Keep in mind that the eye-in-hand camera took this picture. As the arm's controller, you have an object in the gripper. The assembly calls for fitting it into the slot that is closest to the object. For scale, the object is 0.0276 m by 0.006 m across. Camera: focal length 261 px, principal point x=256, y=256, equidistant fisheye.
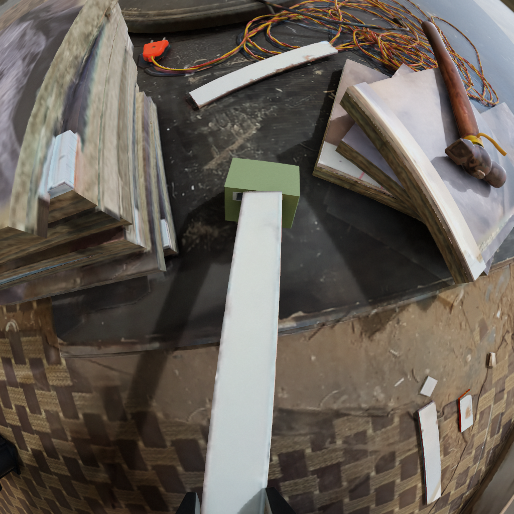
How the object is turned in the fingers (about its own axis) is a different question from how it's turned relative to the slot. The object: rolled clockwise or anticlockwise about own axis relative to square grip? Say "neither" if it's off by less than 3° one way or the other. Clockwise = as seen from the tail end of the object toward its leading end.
Anticlockwise
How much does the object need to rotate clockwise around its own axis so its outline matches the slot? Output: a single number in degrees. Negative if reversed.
10.5
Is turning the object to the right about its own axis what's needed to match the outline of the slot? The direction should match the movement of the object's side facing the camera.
Yes
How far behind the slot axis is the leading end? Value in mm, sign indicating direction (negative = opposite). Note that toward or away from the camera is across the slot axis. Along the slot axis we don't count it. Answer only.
-6.0
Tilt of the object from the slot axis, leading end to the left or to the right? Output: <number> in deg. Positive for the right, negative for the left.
-1.3
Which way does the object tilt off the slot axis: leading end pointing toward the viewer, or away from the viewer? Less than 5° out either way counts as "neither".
neither
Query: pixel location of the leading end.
x=262, y=194
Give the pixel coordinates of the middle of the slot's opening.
x=255, y=198
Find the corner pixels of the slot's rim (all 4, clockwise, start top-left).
x=236, y=192, x=275, y=197, x=274, y=204, x=236, y=199
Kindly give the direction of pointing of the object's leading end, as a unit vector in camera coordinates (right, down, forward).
[0.08, -0.82, 0.56]
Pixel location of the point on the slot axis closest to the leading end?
x=255, y=199
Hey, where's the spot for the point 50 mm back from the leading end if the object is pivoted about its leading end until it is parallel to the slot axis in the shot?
x=255, y=250
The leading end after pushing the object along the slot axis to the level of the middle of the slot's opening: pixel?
x=262, y=193
